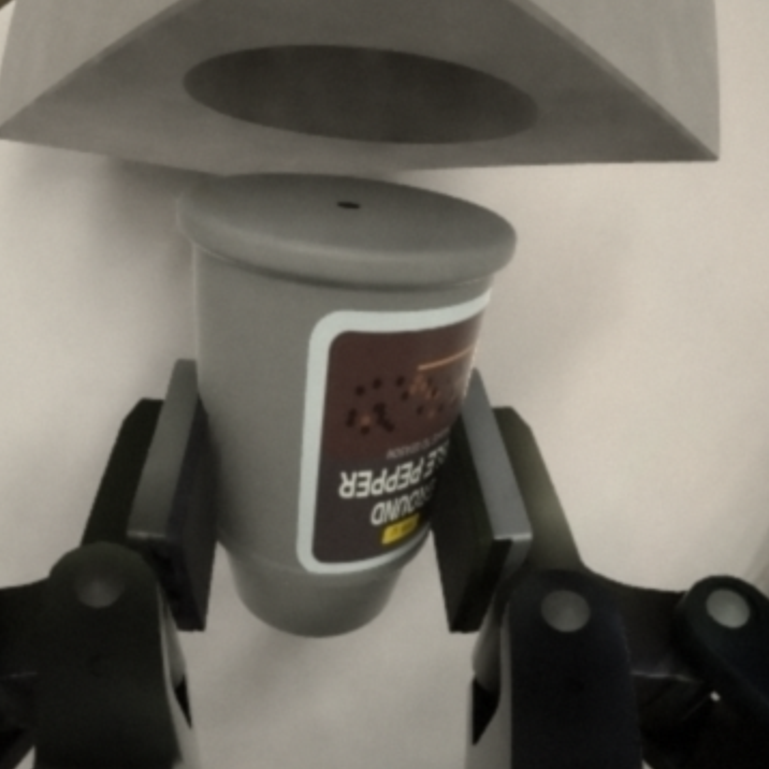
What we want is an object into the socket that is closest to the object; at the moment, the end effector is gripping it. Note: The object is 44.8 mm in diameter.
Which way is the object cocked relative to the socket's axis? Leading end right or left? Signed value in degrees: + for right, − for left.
2
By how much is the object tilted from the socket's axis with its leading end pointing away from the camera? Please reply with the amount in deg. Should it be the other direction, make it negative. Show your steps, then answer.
If it were straight, the object would be seen about 85° from end-on
It's seen about 102° from end-on
Its tail end leans 102 - 85 = 17° away from the camera, so its leading end points towards the camera
So: -17
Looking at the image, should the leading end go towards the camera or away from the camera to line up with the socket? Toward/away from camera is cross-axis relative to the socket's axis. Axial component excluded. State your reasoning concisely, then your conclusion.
Leading end at (349, 199), socket at (360, 106)
Gap along the axis ≈ 11.9 mm
Pushed straight in, it lands at (358, 112)
Its miss has a component of 5.5 px away from the camera
Scale that way ≈ 1.82 px/mm
Offset = 5.5 / 1.82 = 3.0 mm
So: Towards
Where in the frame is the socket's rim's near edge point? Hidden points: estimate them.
(367, 47)
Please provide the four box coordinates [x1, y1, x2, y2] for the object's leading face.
[178, 167, 518, 253]
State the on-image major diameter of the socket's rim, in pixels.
358
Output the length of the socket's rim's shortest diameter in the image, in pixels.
93
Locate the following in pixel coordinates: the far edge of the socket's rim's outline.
(357, 140)
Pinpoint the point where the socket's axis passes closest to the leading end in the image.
(351, 197)
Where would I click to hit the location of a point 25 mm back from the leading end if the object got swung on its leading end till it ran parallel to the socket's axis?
(333, 387)
